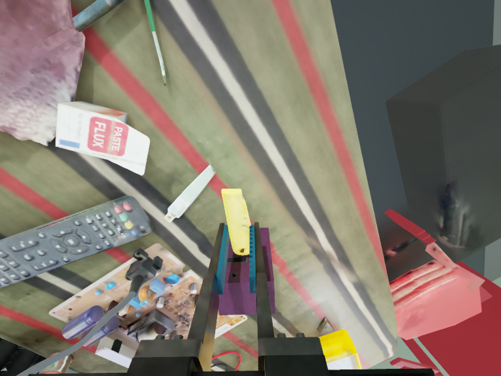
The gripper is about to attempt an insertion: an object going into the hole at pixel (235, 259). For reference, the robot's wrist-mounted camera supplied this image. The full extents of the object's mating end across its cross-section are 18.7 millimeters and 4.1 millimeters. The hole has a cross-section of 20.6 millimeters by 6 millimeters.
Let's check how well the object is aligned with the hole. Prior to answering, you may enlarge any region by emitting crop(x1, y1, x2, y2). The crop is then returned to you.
crop(210, 170, 310, 270)
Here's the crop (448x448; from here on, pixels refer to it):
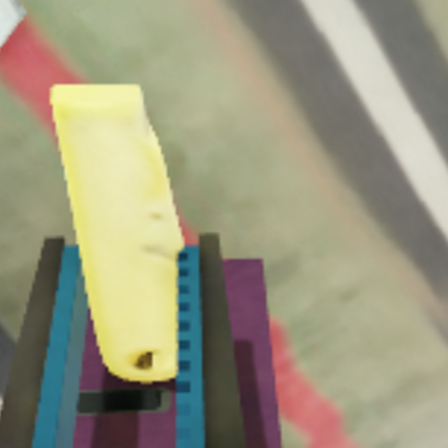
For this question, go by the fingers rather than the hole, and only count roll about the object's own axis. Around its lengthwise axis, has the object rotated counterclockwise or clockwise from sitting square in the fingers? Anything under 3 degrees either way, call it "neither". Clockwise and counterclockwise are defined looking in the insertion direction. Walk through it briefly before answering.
Across its leading end, its midline runs from (128, 376) to (173, 373)
Square in the fingers, that would run from (128, 375) to (173, 374)
So it's rolled about 1° counterclockwise
Final answer: neither
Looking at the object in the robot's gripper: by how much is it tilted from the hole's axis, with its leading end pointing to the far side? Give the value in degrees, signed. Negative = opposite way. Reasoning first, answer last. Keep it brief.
If it were straight, the object would be seen about 46° from end-on
It's seen about 27° from end-on
Its back end leans 46 - 27 = 19° to the near side, so its leading end points to the far side
Final answer: 19
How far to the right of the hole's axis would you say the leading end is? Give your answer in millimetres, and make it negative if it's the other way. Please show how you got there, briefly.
Leading end at (151, 374), hole at (113, 401)
Gap along the axis ≈ 6.5 mm
Pushed straight in, it lands at (153, 397)
Its miss has a component of 40.1 px right
Scale that way ≈ 4.65 px/mm
Offset = 40.1 / 4.65 = 8.6 mm
Final answer: 8.6
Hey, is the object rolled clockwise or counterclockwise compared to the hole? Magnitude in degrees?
counterclockwise, 1 degree
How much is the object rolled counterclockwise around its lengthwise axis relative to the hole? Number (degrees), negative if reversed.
1
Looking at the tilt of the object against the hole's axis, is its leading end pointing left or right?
right
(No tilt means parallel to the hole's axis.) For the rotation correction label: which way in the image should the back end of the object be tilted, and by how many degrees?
Right, 2°
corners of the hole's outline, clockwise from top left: (68, 393), (161, 389), (160, 409), (64, 413)
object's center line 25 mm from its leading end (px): (140, 315)
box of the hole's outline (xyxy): [64, 389, 161, 413]
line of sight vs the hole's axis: 45 degrees
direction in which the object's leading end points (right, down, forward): [0.06, 0.69, 0.72]
